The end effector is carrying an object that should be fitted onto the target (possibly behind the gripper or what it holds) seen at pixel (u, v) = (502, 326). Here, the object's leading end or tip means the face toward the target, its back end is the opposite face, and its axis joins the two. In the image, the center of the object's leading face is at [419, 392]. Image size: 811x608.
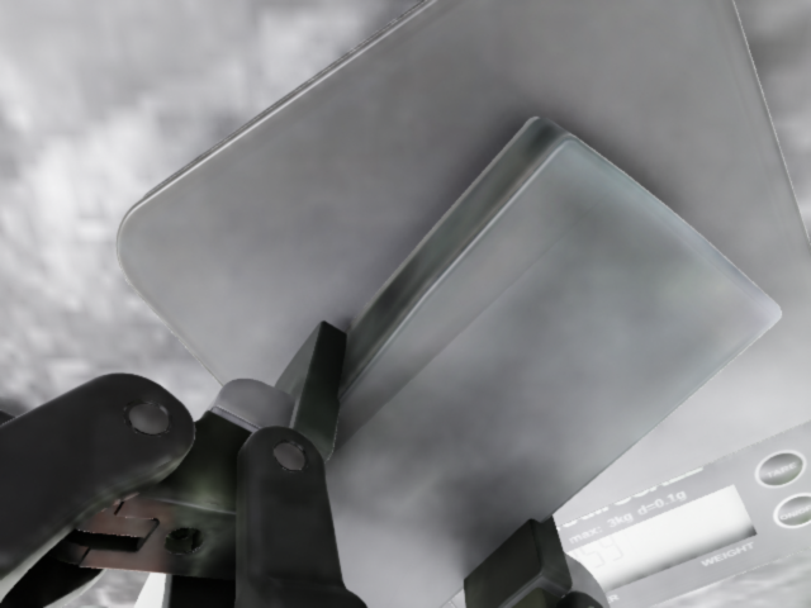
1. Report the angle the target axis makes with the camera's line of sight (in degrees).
30

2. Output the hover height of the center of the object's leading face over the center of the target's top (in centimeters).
0.14

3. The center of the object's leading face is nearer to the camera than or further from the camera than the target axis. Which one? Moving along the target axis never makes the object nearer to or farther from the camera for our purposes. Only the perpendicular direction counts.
Further

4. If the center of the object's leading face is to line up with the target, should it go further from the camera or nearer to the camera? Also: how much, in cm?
1.27 cm nearer

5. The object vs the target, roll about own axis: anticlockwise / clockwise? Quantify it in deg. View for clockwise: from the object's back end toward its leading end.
21° anticlockwise
